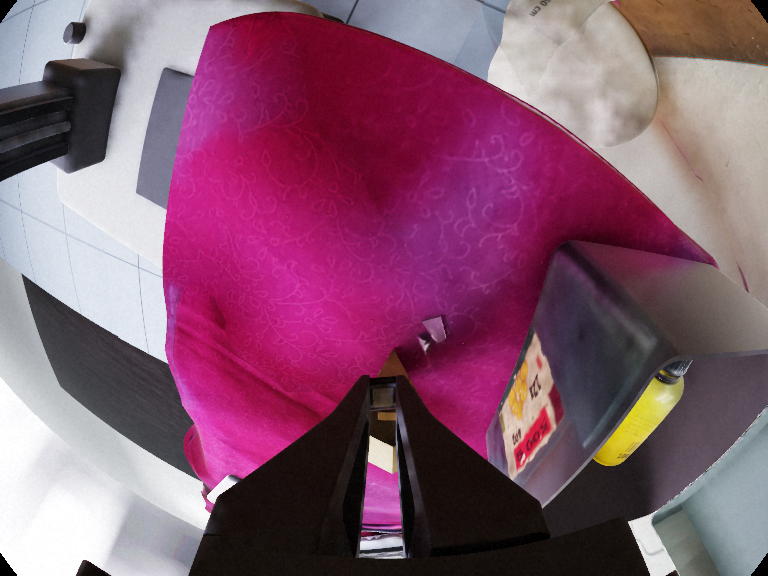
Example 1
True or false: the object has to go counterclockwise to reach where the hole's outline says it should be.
False.

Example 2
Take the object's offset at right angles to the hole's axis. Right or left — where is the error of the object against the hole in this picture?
Left

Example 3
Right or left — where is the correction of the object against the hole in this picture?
Right

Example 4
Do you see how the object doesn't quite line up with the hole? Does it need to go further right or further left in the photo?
It needs to go further right.

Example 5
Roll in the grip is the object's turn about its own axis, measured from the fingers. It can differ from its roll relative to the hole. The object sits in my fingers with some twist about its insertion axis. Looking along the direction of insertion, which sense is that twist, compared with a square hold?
Counterclockwise

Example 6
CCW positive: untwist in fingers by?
-6.6°

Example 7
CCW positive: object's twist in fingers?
+6.6°

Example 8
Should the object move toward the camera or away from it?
toward

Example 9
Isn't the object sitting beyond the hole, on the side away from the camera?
Yes
